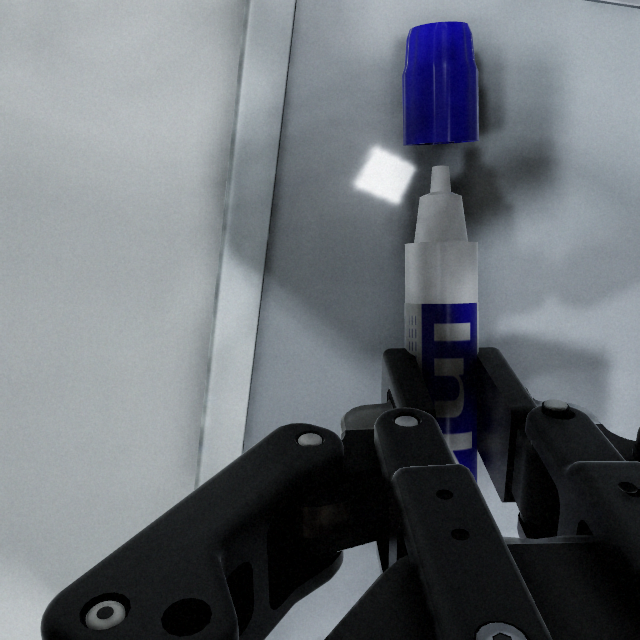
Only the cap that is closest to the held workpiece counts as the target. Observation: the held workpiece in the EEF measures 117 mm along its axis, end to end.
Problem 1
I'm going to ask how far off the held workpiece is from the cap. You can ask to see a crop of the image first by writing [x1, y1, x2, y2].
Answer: [310, 120, 520, 330]
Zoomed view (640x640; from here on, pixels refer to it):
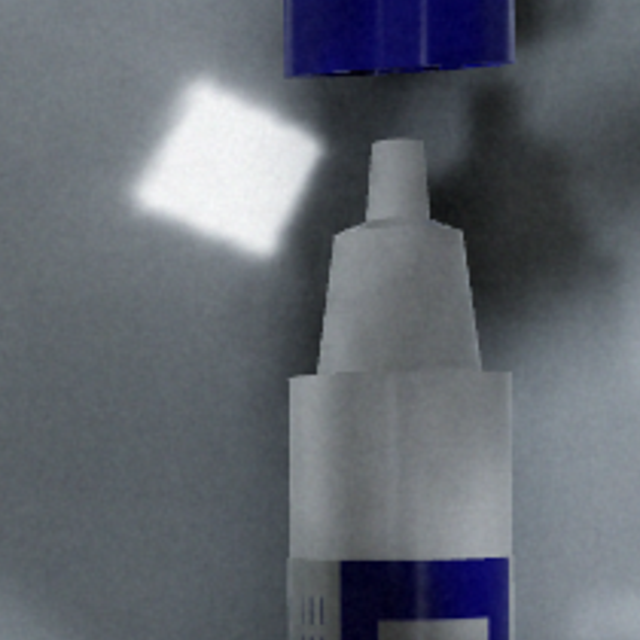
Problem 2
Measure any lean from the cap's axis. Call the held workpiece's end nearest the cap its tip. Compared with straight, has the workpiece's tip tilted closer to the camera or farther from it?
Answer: Farther from the camera.
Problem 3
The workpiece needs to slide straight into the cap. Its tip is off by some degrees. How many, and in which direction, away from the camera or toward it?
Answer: 9 degrees, away from the camera.
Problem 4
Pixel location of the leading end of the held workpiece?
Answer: (397, 143)
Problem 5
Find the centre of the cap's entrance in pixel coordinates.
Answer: (398, 70)
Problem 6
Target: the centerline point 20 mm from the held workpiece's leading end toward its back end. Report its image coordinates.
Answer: (398, 396)
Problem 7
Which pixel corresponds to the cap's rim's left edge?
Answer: (305, 75)
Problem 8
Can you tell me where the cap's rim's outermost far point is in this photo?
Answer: (398, 72)
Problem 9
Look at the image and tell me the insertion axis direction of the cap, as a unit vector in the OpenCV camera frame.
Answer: [-0.05, -0.97, -0.22]
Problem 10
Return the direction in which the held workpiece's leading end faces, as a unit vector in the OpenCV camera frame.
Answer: [-0.01, -1.00, -0.06]
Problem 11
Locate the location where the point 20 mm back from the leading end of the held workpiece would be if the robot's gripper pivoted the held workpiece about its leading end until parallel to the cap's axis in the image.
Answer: (401, 394)
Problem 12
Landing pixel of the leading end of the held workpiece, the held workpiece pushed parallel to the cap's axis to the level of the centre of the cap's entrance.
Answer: (396, 68)
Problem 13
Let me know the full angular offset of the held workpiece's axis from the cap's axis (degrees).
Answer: 9
